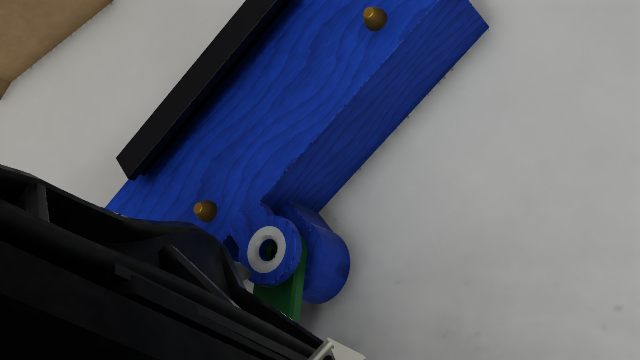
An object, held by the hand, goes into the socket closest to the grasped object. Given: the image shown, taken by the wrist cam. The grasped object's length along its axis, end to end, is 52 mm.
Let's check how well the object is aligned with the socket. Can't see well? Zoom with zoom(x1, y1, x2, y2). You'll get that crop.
zoom(200, 210, 320, 330)
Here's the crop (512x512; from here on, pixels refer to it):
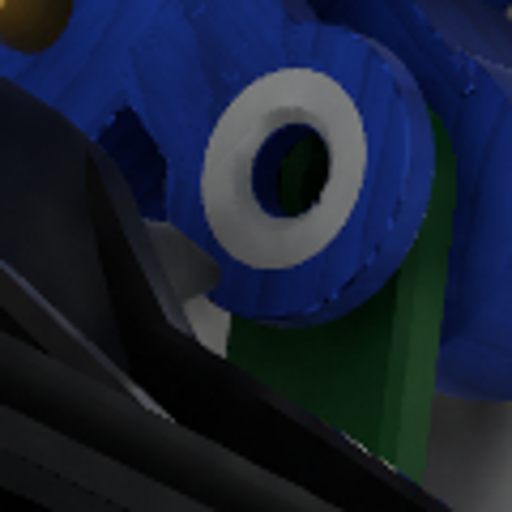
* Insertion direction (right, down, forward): [0.54, 0.28, 0.79]
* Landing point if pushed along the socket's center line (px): (231, 281)
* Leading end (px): (209, 275)

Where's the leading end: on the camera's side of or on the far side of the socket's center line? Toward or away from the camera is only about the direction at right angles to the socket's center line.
Far side

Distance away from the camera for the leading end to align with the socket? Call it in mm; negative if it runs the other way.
-1.5
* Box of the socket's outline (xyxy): [238, 114, 326, 222]
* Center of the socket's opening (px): (282, 168)
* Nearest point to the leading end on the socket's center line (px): (260, 161)
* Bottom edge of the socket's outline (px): (265, 221)
